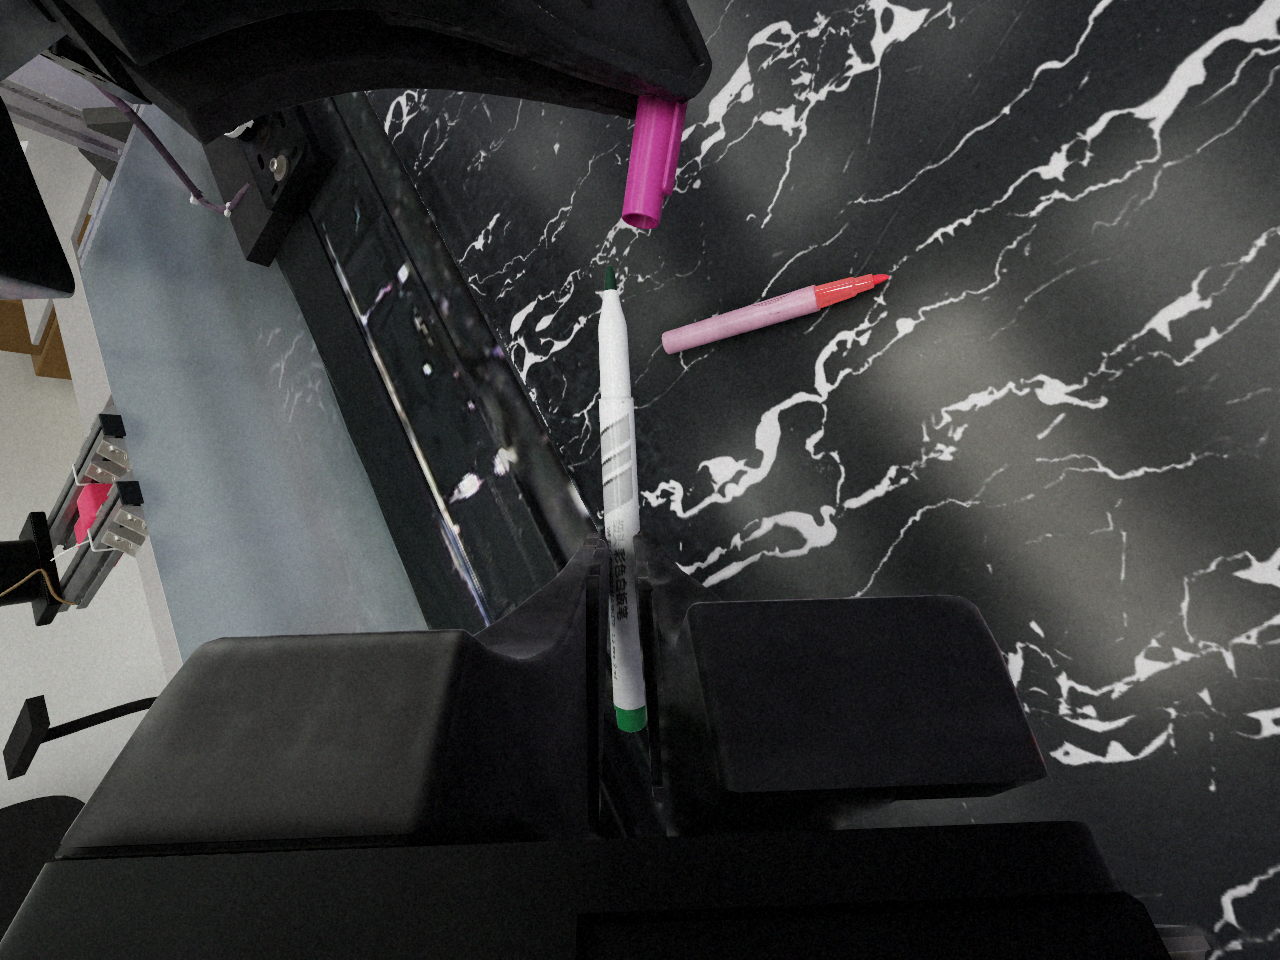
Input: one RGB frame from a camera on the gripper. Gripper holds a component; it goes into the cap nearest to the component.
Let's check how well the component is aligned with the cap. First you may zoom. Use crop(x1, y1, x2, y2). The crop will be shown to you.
crop(490, 120, 730, 360)
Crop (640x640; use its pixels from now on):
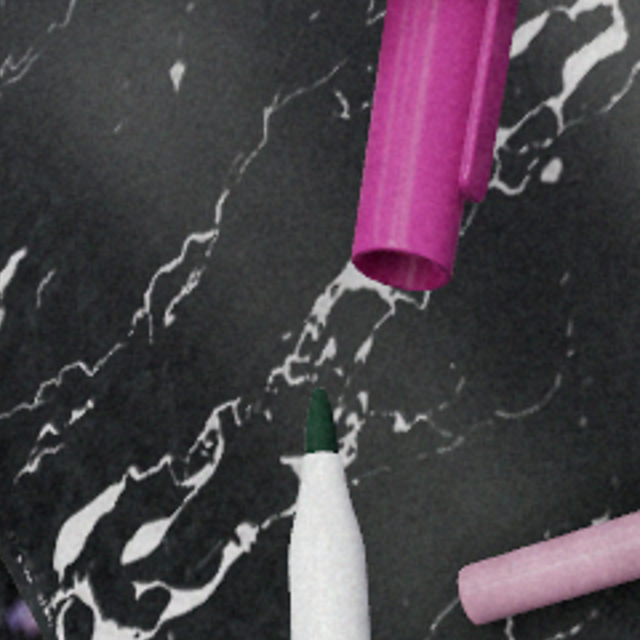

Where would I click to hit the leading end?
[318, 387]

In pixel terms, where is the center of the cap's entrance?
[401, 270]

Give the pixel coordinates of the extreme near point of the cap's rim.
[404, 253]

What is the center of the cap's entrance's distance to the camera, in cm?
16.1 cm

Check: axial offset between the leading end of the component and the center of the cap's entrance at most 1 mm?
no

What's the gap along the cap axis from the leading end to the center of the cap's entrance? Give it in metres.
0.0149 m

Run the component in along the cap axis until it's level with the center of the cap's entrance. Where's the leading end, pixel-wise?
[341, 237]

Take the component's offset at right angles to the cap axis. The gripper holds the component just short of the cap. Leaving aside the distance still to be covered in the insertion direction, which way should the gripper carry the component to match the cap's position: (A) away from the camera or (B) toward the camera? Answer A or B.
A

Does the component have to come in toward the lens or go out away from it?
out

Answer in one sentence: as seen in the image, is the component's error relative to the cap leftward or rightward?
Its error is leftward.

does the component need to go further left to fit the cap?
no
